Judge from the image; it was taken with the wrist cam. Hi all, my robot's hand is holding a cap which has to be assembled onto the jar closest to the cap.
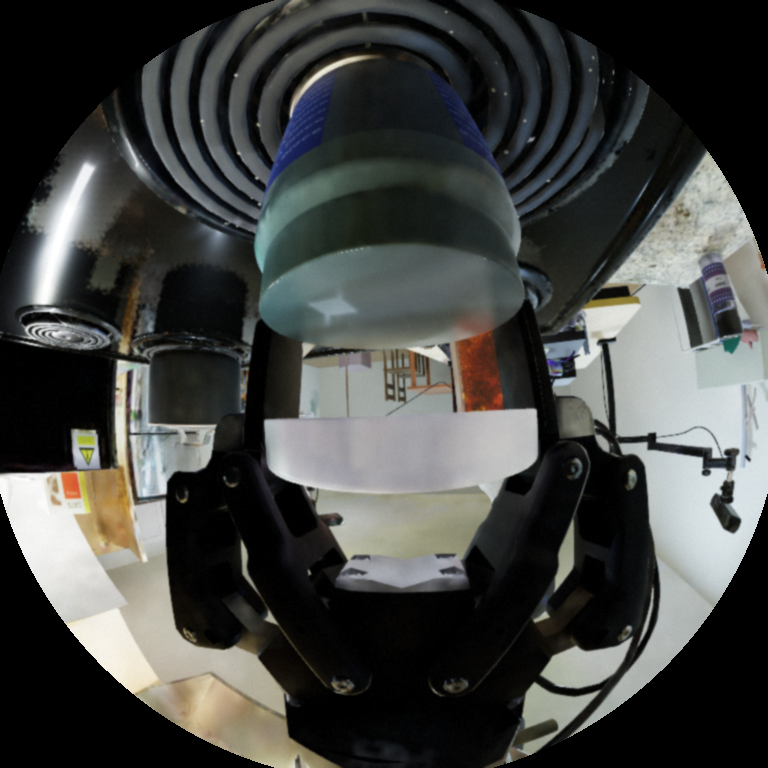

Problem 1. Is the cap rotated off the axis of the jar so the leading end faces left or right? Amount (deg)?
right, 1 degree
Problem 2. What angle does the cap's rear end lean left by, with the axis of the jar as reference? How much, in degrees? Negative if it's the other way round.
1
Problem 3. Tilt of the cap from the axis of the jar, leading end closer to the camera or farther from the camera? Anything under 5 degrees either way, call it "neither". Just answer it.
neither
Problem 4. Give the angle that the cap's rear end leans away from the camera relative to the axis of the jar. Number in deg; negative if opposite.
-1
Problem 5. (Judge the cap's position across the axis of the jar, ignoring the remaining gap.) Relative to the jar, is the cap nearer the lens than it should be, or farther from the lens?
Farther
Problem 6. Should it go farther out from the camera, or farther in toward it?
Farther in toward the camera, 11 mm.
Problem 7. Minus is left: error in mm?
1 mm
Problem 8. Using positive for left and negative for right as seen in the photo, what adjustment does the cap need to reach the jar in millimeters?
+1 mm
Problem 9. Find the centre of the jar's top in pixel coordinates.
[391, 320]
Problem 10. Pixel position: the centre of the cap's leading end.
[399, 416]
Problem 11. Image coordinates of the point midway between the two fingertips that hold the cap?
[394, 302]
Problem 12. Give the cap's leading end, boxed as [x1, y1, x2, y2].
[265, 408, 536, 418]
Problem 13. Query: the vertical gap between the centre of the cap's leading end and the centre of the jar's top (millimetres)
22 mm
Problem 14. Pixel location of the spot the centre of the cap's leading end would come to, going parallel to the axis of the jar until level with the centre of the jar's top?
[395, 333]
